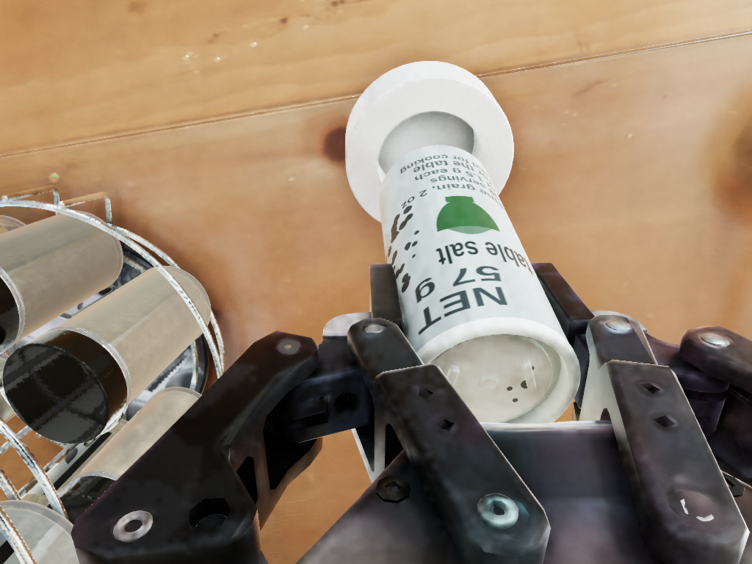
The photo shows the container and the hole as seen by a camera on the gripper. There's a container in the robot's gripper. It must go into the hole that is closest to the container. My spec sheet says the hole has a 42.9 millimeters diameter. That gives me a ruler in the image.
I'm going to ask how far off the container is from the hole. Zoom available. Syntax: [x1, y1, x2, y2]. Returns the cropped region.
[210, 80, 620, 490]
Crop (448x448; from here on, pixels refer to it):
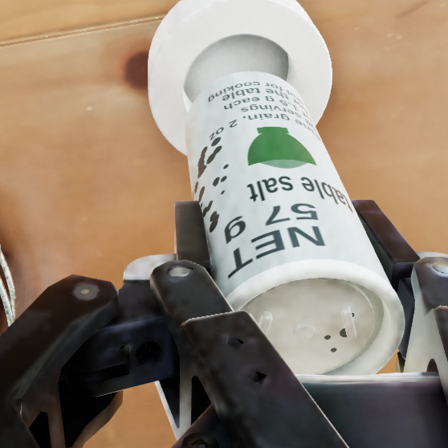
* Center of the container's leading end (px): (245, 127)
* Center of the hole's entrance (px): (240, 90)
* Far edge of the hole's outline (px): (254, 138)
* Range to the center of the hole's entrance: 23.5 cm
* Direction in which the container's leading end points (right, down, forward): [-0.05, -0.60, 0.80]
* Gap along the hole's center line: 28 mm
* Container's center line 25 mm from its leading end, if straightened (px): (256, 166)
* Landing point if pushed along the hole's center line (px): (235, 91)
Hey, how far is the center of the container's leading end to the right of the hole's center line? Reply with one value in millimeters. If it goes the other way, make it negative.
-2
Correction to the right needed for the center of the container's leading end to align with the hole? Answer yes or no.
Yes
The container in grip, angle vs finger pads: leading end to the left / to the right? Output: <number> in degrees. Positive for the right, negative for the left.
-1.2
